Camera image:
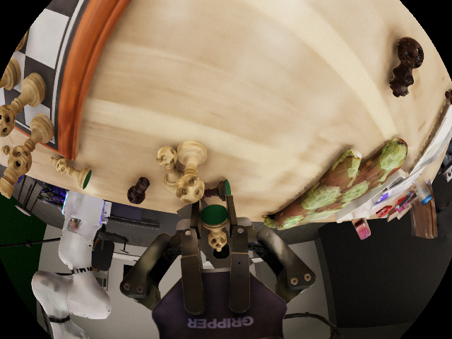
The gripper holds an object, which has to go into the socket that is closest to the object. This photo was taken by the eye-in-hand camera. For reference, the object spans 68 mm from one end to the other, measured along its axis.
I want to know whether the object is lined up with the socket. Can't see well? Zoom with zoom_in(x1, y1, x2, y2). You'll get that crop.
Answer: zoom_in(160, 190, 260, 290)
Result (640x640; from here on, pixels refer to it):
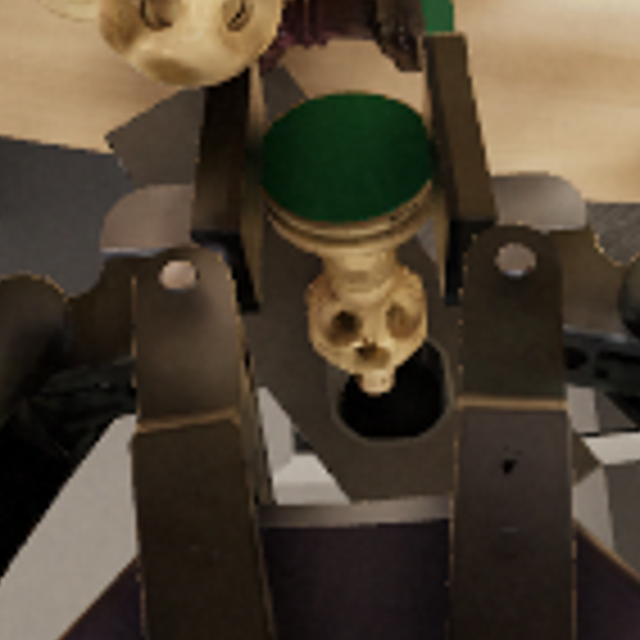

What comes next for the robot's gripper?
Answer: Tilt the object's rear end 3 degrees right and 21 degrees down in the image, pivoting on its leading end. Move the object 2.6 mm right. Then slide it straight in.
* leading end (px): [376, 383]
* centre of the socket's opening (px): [389, 385]
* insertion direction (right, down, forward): [0.00, 0.61, 0.79]
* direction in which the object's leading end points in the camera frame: [0.05, 0.85, 0.52]
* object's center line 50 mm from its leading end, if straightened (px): [365, 329]
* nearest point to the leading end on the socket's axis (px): [389, 383]
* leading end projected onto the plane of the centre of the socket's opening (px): [376, 385]
